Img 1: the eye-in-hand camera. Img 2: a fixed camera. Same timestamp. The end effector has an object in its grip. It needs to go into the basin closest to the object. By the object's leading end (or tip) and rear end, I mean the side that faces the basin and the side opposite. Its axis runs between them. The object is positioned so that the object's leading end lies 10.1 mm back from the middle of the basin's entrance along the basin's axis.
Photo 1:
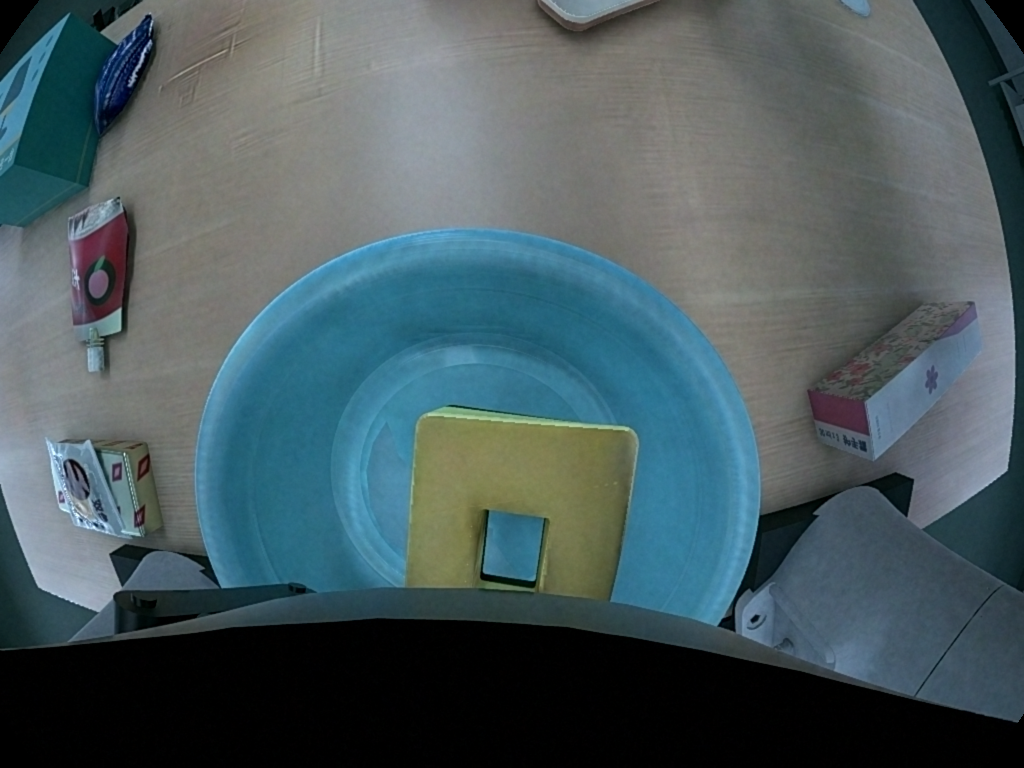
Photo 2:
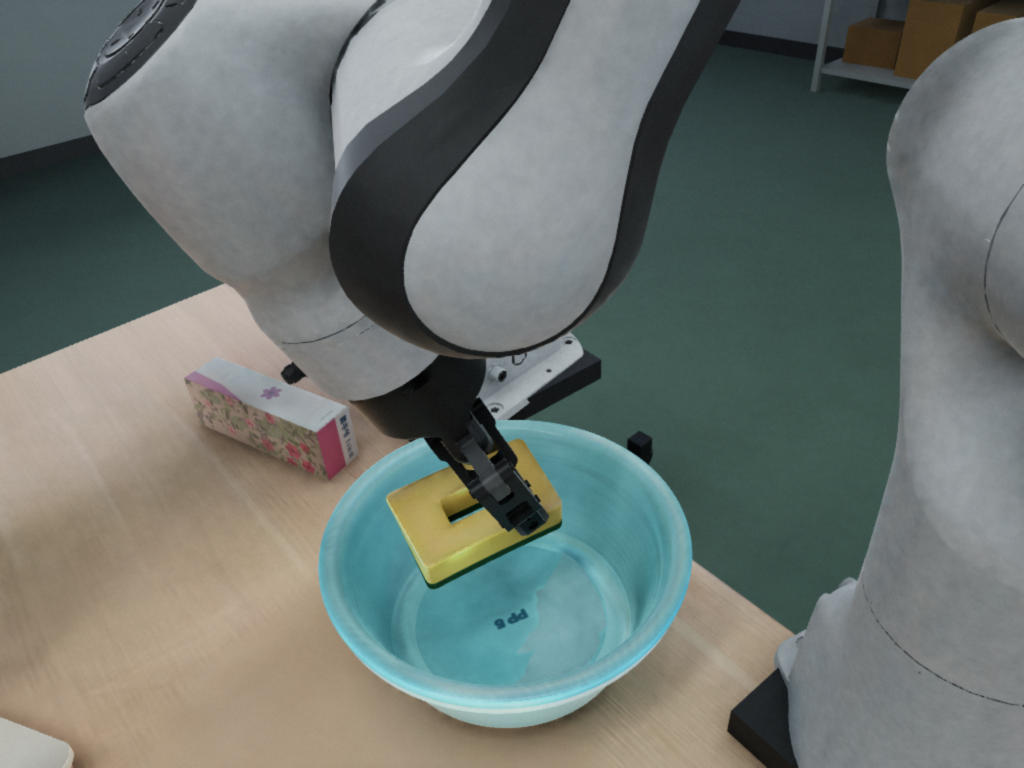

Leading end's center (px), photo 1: (513, 545)
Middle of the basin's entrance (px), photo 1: (466, 551)
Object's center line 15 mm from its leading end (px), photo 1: (510, 561)
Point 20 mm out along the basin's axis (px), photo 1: (462, 577)
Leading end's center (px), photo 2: (478, 522)
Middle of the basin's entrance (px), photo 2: (504, 544)
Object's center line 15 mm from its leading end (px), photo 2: (476, 509)
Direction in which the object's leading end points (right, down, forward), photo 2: [0.10, 0.70, 0.70]
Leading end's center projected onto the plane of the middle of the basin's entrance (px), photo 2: (480, 533)
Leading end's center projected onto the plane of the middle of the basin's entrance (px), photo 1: (513, 533)
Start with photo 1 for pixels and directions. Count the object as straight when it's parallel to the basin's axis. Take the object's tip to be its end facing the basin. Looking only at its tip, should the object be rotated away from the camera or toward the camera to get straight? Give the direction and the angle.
Toward the camera, 6°
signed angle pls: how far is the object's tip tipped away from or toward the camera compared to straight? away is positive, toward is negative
+6°
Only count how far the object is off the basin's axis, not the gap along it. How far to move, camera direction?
9.5 mm away from the camera.
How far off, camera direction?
9.5 mm too close to the camera.
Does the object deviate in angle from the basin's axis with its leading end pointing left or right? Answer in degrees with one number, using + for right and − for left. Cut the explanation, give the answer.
6
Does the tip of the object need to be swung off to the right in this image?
No.
